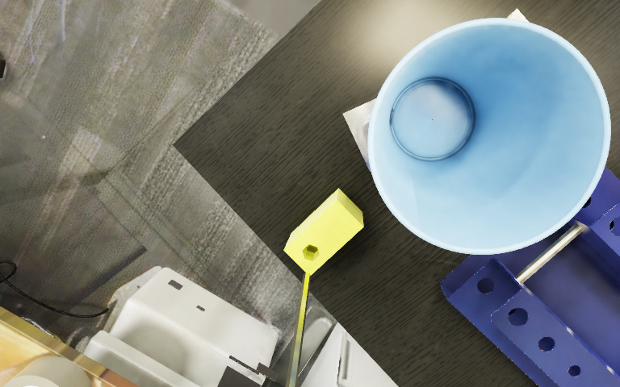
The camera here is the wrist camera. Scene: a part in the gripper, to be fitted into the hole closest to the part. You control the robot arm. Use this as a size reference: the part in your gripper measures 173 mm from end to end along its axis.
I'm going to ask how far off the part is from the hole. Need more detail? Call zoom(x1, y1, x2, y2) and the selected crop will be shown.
zoom(240, 230, 340, 330)
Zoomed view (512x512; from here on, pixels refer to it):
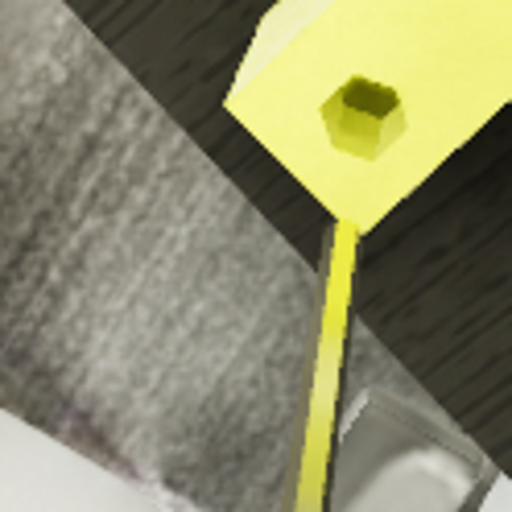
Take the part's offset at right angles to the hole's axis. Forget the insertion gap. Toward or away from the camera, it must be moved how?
Toward the camera
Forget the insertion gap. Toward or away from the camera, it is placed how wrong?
Too far away from the camera
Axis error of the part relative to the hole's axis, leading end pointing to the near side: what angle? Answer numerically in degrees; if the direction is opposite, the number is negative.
+8
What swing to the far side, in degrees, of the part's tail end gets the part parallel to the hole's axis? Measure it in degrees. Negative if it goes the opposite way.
-8
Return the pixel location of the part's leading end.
[344, 231]
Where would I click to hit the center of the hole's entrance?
[363, 118]
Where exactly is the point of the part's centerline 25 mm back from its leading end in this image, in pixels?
[321, 347]
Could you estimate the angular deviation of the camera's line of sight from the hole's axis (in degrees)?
19
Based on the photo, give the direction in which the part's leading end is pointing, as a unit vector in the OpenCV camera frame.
[0.09, -0.33, 0.94]
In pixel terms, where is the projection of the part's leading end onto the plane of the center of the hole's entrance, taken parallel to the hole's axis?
[356, 186]
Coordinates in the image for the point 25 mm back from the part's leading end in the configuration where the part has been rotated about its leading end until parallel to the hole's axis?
[323, 316]
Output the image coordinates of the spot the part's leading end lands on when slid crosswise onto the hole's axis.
[352, 160]
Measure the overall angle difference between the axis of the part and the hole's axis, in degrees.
8
